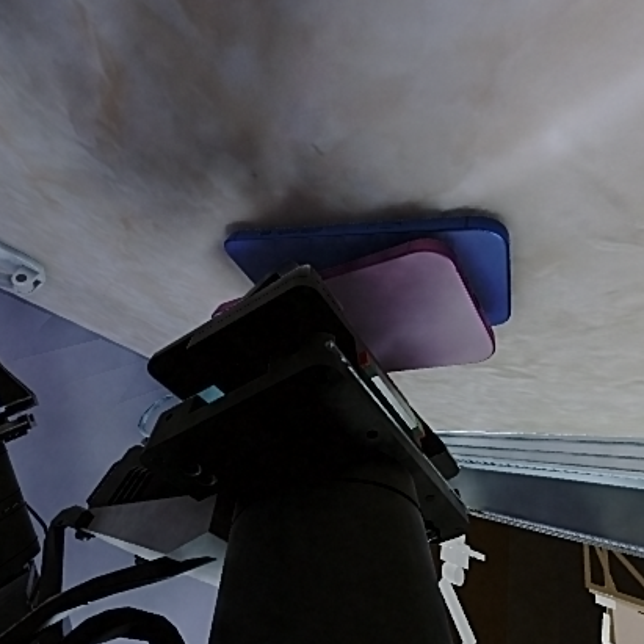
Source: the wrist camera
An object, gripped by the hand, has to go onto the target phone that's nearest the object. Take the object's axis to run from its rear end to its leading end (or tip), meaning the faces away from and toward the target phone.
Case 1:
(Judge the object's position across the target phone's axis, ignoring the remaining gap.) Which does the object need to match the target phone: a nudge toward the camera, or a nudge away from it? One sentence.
It needs a nudge toward the camera.

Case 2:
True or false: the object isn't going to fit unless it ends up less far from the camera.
True

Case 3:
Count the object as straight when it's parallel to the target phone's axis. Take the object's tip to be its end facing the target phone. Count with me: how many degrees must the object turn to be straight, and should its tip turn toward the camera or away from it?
13 degrees, toward the camera.

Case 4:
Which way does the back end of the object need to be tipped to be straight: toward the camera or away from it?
The back end needs to be tipped away from the camera.

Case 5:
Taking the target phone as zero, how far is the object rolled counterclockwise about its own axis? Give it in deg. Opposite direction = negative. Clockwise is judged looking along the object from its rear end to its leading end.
+15

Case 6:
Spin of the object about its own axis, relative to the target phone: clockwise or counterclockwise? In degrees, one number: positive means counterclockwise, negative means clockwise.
+15

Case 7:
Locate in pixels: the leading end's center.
[338, 324]

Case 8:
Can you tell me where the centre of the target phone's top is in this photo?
[354, 282]

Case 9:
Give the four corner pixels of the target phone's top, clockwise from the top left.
[213, 239], [509, 226], [510, 330], [276, 311]

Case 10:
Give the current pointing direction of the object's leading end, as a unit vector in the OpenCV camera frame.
[0.27, -0.65, 0.71]

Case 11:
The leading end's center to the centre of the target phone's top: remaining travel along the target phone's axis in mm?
18.1 mm

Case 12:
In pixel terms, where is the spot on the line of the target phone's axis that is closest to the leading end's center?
[344, 311]

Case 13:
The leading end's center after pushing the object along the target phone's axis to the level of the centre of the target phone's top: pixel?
[347, 297]
